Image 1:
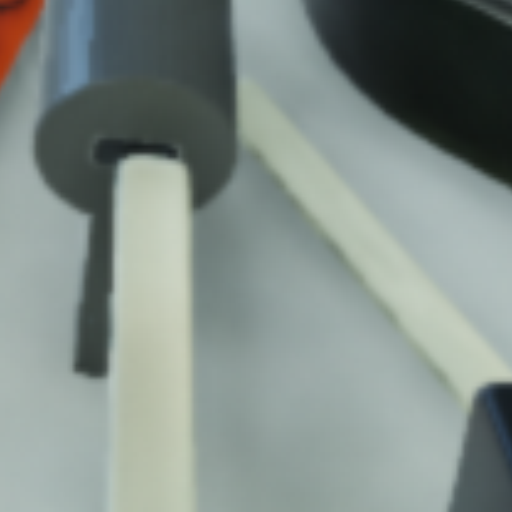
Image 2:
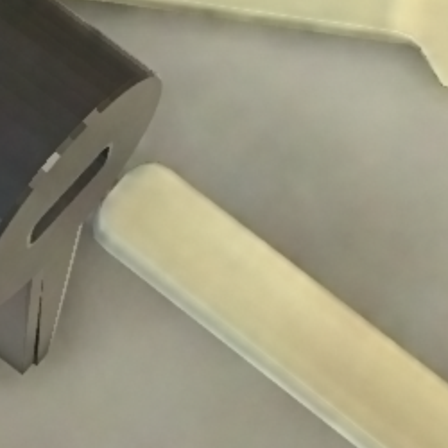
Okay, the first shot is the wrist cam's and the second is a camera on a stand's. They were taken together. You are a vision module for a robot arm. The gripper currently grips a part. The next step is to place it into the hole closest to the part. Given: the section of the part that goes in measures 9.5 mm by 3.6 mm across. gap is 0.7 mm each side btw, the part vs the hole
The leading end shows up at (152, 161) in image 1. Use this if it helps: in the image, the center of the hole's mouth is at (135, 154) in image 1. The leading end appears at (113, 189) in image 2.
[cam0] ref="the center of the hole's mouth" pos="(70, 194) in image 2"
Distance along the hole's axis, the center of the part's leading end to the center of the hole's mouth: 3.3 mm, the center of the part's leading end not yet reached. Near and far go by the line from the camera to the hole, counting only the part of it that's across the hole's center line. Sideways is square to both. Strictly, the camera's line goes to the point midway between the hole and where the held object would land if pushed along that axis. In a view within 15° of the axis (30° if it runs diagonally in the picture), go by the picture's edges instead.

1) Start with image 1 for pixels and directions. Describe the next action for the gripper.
Tilt the part's tail end 6 degrees nearer to the camera, pivoting on its leading end. Move the part 2.3 mm to the left and 2.2 mm further from the camera. Then guide it straight in.
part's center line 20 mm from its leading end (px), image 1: (151, 293)
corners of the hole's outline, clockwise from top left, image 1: (96, 136), (179, 145), (173, 172), (92, 163)
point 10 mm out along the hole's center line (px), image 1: (134, 211)
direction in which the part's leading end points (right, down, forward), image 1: [0.03, -0.72, 0.69]
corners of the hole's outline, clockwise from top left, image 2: (110, 141), (106, 164), (29, 248), (32, 227)
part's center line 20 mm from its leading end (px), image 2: (283, 321)
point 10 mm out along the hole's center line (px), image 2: (154, 257)
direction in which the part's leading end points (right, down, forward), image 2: [-0.79, -0.61, 0.02]
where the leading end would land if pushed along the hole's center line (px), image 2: (86, 168)
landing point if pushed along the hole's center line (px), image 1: (152, 143)

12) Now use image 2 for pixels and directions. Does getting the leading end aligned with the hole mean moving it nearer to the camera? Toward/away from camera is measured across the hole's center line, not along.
no

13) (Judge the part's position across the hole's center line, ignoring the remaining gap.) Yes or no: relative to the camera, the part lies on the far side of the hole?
No

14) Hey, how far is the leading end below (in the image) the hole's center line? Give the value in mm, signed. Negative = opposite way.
-2.7
